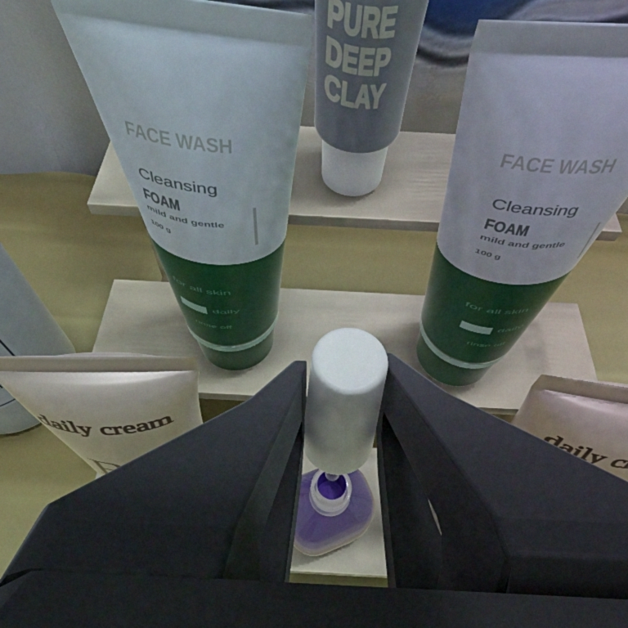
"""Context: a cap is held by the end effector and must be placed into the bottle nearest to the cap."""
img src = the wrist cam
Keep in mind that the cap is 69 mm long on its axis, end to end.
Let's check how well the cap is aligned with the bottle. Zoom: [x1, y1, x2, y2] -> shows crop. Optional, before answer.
[270, 420, 380, 530]
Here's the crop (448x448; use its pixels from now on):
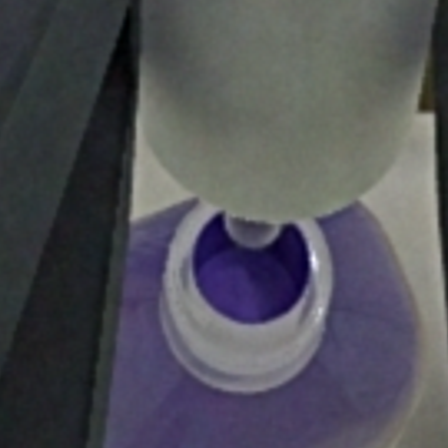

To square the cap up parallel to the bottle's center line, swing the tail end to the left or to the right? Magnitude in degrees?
0.7° right

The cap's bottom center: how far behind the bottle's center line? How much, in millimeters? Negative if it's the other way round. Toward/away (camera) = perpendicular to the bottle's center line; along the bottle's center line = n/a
-1.7

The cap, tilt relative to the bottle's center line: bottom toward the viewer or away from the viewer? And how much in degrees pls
1.3° toward

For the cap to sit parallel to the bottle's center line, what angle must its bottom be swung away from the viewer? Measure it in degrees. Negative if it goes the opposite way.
+1.3
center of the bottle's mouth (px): (251, 261)
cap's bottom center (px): (251, 225)
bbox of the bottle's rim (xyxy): [193, 202, 310, 322]
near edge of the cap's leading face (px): (246, 253)
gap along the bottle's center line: 15.2 mm
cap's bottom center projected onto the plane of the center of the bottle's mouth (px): (241, 282)
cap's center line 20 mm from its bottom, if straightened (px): (269, 133)
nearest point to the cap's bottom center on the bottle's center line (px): (263, 203)
